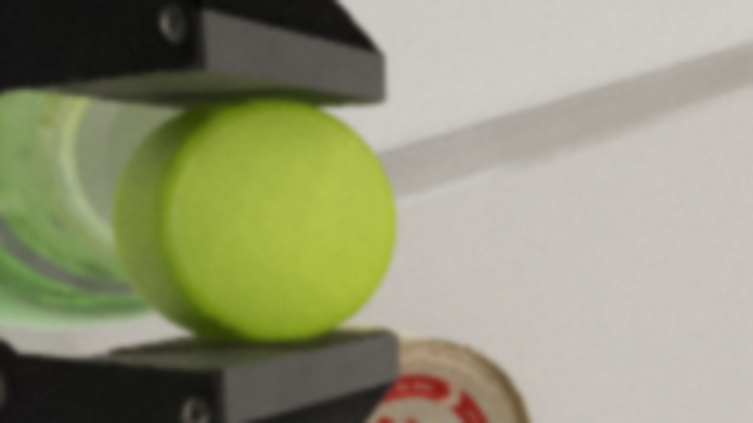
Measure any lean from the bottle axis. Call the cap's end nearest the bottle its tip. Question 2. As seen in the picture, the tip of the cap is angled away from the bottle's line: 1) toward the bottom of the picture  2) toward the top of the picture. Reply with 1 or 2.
1
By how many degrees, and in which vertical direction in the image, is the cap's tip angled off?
6° down
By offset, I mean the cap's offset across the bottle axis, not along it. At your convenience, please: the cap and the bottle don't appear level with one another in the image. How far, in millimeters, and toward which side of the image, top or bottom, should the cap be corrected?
Toward the top, 7.3 mm
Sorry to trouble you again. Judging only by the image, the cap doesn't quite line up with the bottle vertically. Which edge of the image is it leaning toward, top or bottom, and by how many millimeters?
Bottom, 7.3 mm
